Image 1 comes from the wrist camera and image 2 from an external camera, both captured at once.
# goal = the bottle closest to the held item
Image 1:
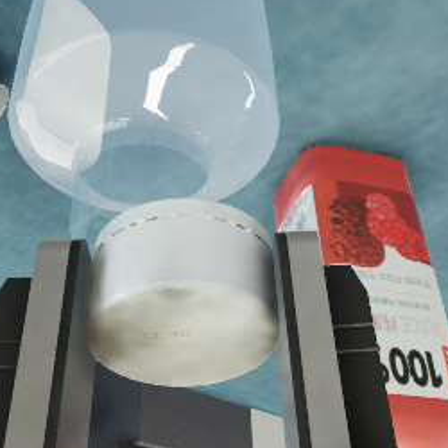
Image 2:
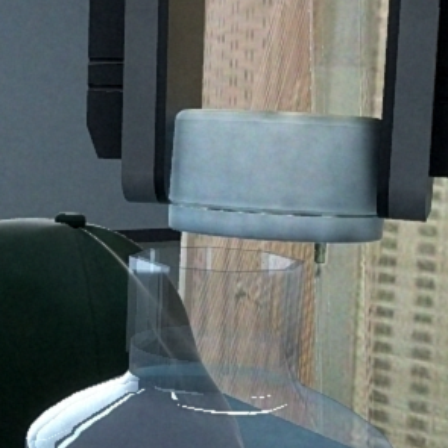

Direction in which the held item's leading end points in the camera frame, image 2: [-0.05, 1.00, 0.00]
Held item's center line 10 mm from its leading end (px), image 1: [184, 303]
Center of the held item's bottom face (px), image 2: [274, 232]
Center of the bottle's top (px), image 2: [218, 258]
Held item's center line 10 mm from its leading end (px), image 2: [277, 165]
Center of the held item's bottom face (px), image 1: [184, 254]
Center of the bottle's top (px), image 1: [141, 242]

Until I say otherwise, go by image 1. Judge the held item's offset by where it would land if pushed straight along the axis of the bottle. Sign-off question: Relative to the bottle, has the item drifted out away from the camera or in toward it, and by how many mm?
In toward the camera, 2.5 mm
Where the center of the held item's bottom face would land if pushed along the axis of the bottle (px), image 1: [184, 235]
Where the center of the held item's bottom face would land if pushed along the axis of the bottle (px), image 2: [273, 261]
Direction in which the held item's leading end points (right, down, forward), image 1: [-0.06, -0.72, 0.69]
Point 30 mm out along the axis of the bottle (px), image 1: [133, 402]
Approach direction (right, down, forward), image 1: [-0.06, -0.75, 0.66]

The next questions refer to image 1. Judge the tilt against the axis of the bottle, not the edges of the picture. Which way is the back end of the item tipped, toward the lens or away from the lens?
Toward the lens
